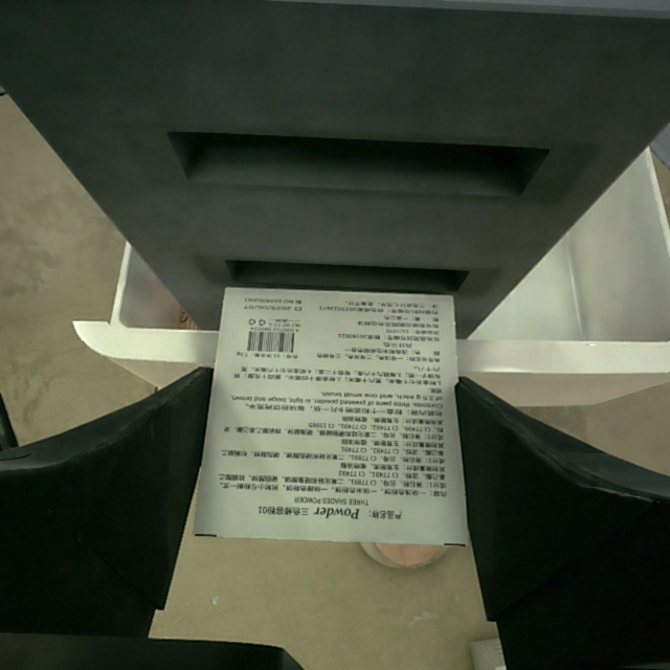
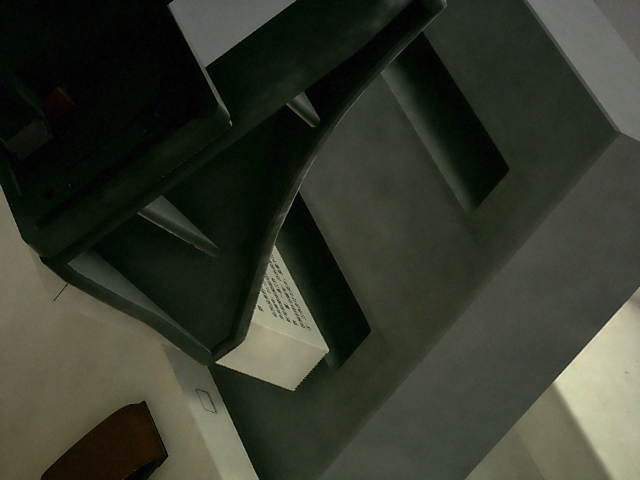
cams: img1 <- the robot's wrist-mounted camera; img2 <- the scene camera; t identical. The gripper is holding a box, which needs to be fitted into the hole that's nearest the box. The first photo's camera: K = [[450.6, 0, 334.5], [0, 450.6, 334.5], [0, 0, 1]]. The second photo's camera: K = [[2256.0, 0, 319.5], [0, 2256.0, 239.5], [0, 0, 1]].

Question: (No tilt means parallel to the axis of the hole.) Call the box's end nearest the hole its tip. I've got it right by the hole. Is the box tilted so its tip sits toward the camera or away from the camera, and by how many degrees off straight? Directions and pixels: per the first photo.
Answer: Tip away from the camera, 2°
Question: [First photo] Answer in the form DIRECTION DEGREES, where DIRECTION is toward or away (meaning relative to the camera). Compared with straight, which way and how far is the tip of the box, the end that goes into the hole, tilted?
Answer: away 2
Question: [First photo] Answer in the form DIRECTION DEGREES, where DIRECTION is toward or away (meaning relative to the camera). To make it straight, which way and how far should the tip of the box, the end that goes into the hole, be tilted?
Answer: toward 2
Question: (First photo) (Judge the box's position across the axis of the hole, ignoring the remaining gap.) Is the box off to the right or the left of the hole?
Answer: It's off to the left.
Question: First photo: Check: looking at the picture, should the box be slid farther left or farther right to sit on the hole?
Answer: Farther right
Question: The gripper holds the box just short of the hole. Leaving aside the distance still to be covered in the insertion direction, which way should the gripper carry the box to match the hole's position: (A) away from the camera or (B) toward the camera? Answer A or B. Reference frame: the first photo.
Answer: B
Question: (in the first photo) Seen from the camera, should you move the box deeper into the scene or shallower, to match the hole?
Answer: Shallower
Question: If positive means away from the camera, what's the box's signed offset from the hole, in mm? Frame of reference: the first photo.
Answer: +11 mm
